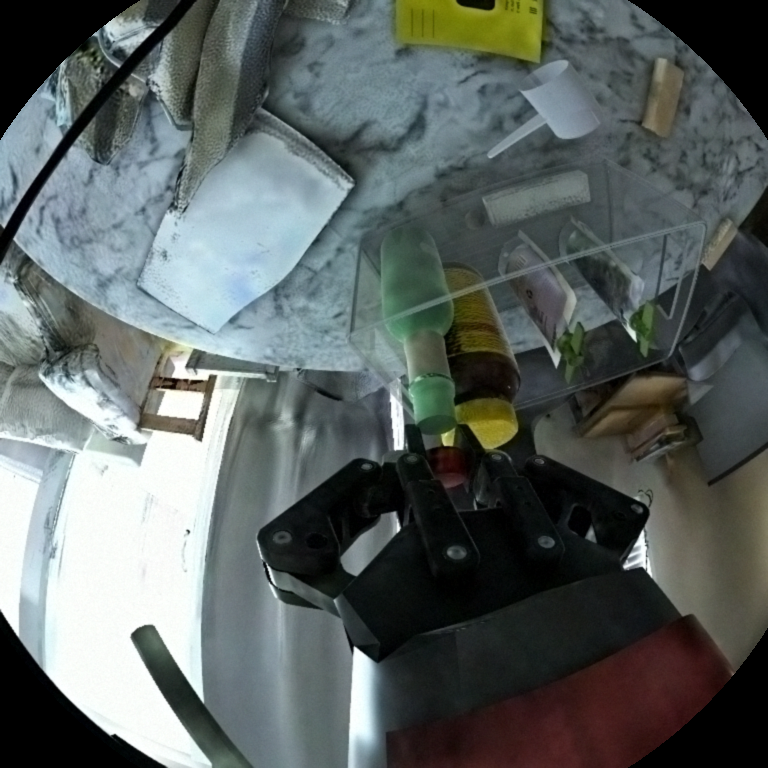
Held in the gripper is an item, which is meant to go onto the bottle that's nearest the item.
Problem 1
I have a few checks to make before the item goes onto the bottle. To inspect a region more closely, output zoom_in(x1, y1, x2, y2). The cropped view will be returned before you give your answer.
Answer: zoom_in(370, 370, 490, 490)
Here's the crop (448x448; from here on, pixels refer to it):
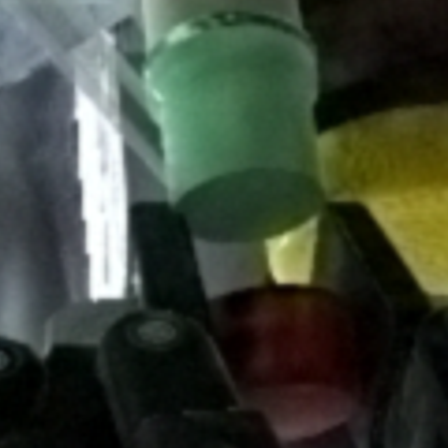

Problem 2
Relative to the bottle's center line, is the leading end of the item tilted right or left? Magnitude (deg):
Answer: 0°

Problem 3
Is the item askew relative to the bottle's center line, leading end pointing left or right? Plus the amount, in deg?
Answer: 0°

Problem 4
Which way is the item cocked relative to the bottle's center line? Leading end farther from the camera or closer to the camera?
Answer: farther

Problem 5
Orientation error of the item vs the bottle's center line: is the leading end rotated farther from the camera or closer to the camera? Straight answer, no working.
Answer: farther

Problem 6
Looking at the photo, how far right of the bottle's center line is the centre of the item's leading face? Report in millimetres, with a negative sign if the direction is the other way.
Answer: -0.1

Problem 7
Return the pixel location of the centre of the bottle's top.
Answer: [248, 208]

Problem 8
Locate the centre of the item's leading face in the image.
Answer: [262, 324]

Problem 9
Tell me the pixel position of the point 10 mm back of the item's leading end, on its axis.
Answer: [270, 392]

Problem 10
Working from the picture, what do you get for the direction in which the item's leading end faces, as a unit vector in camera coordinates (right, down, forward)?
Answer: [-0.02, -0.78, 0.63]

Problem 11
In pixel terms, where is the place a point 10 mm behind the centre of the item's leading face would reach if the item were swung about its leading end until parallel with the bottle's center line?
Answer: [270, 394]

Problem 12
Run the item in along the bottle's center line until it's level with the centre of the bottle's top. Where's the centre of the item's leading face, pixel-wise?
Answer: [248, 215]
